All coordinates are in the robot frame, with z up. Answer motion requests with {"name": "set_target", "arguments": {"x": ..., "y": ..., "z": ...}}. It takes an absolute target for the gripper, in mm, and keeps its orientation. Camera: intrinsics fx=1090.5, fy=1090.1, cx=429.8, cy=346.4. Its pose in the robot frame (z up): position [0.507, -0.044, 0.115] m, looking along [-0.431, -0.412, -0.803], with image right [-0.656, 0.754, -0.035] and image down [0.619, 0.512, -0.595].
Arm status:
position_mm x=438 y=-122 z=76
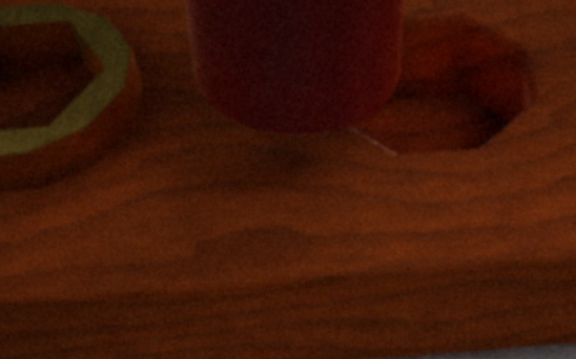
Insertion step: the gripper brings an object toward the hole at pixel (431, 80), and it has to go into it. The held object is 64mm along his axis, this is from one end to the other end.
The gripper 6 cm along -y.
{"name": "set_target", "arguments": {"x": 438, "y": -182, "z": 76}}
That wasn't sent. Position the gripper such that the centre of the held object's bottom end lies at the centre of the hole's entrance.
{"name": "set_target", "arguments": {"x": 418, "y": -119, "z": 63}}
